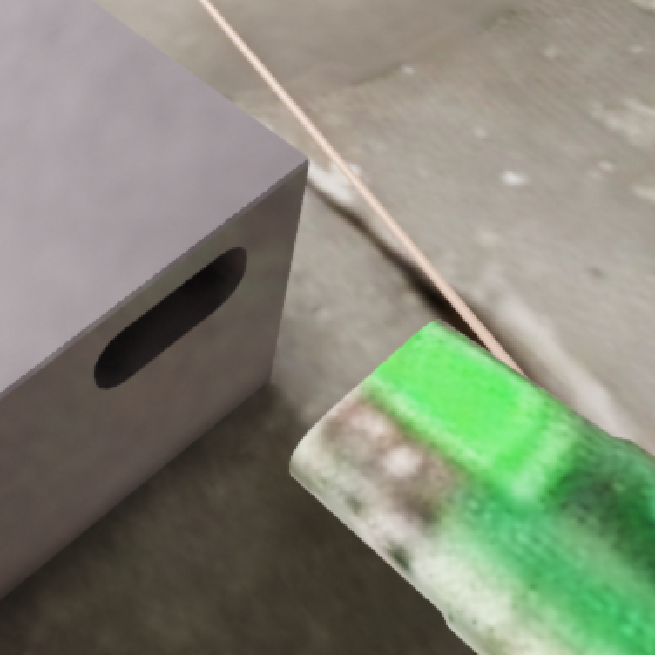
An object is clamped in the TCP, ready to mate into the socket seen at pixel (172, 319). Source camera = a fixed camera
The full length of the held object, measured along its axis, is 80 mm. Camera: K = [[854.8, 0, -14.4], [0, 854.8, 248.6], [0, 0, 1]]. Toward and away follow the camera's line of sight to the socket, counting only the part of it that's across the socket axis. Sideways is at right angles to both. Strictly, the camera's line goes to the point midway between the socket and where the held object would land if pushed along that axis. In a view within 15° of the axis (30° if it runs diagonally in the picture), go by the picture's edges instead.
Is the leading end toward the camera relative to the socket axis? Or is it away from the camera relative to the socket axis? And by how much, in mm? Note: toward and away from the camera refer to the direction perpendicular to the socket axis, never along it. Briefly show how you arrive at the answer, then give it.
Leading end at (366, 397), socket at (172, 319)
Gap along the axis ≈ 25.5 mm
Pushed straight in, it lands at (190, 241)
Its miss has a component of 41.4 px toward the camera
Scale that way ≈ 3.1 px/mm
Offset = 41.4 / 3.1 = 13.4 mm
Answer: Toward, 13.4 mm
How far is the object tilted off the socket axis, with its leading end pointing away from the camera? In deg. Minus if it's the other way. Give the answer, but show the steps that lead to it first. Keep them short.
If it were straight, the object would be seen about 81° from end-on
It's seen about 77° from end-on
Its tail end leans 81 - 77 = 4° toward the camera, so its leading end points away from the camera
Answer: 4
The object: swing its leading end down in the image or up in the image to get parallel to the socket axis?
Up
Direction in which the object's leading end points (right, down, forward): [-0.57, -0.55, 0.61]
